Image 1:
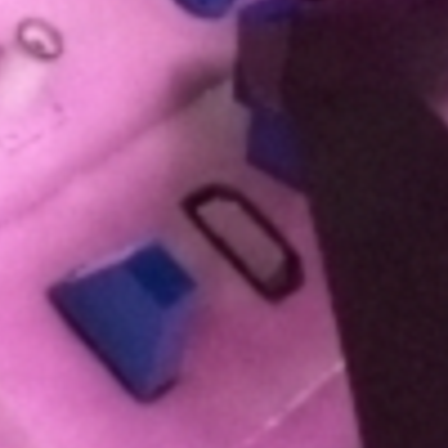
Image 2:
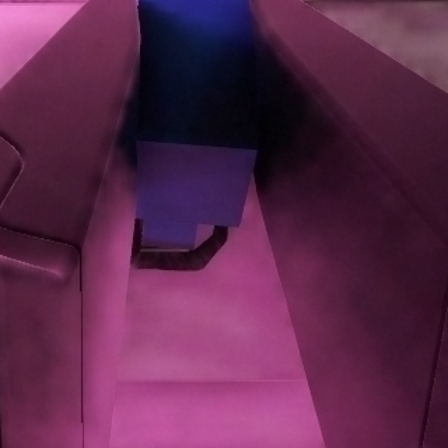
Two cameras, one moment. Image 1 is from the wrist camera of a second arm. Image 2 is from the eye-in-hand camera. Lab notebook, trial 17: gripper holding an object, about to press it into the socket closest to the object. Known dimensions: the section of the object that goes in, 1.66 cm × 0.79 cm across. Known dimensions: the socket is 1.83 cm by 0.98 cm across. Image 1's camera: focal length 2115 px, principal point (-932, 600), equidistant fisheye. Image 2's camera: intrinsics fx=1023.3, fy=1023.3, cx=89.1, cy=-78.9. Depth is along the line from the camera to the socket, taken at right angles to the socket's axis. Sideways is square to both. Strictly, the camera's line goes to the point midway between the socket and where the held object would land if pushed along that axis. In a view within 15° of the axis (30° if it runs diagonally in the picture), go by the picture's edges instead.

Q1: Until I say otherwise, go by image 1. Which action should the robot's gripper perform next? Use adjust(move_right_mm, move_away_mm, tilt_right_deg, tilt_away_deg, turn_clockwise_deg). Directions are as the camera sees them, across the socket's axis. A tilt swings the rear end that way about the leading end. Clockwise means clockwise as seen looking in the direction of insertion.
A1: adjust(-0.2, 0.9, 26, -5, -5)
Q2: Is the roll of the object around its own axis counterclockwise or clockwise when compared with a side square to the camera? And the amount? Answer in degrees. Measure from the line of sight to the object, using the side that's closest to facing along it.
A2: Clockwise, 34.8°
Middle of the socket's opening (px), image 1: (248, 239)
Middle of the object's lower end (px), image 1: (299, 176)
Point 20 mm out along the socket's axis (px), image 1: (304, 167)
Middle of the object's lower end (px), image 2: (179, 181)
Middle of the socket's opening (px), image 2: (174, 181)
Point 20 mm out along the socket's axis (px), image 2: (187, 177)
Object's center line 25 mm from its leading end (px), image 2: (194, 59)
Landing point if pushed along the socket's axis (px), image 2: (169, 184)
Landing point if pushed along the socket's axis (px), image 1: (247, 243)
